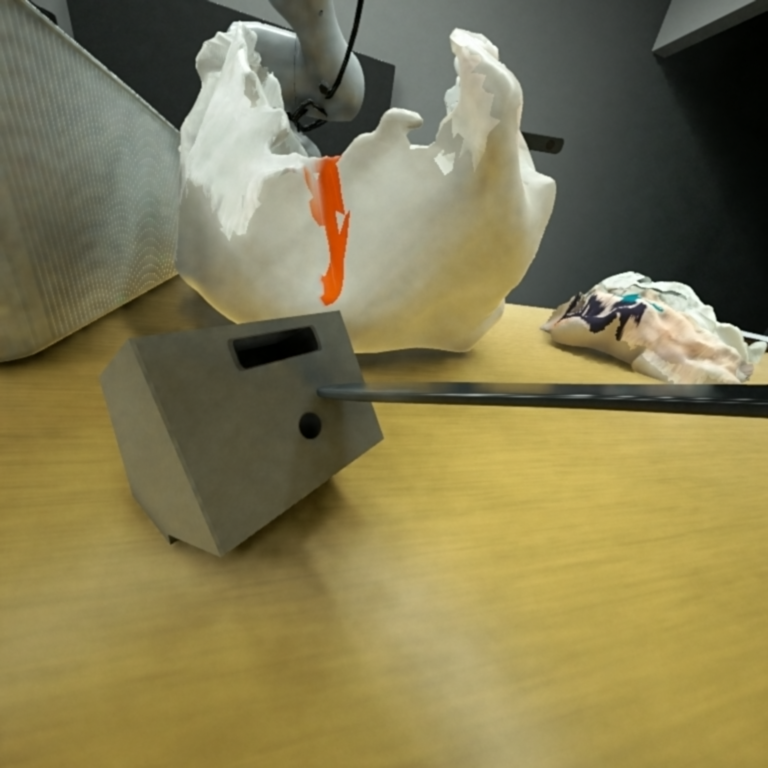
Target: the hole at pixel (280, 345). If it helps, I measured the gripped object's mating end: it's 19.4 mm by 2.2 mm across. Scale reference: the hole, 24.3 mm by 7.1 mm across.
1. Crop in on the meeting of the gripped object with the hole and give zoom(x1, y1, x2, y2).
zoom(110, 150, 570, 610)
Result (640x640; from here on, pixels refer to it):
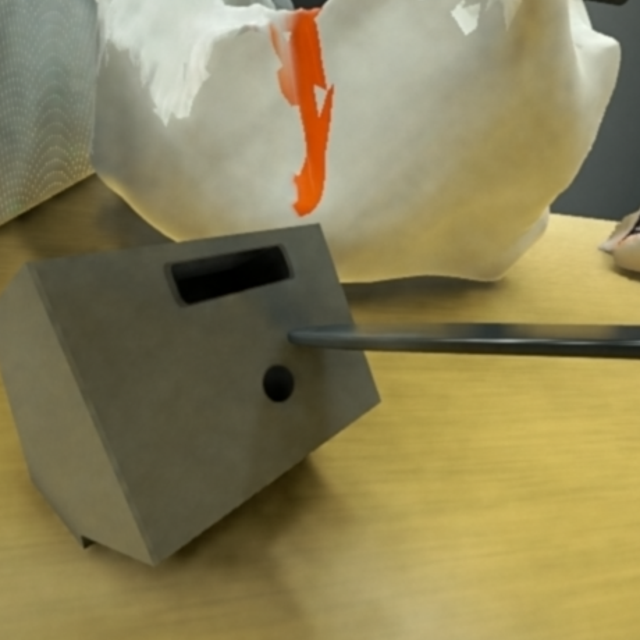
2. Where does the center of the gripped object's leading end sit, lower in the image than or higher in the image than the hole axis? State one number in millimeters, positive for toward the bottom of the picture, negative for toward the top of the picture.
15
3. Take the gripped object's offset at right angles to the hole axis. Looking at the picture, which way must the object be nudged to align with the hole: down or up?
Up
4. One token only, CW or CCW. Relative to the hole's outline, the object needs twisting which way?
CCW
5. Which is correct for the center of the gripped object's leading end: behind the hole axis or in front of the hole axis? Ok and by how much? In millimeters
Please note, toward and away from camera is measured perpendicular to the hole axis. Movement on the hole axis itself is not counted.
8 mm behind
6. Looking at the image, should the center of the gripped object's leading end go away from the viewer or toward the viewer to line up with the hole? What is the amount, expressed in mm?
8 mm toward
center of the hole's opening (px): x=237, y=271
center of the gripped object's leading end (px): x=299, y=333
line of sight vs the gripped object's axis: 41°
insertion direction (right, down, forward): [-0.75, 0.19, 0.63]
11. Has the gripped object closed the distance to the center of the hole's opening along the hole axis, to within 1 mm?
yes
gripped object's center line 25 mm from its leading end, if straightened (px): x=392, y=307
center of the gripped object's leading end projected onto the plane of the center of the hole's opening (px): x=297, y=333
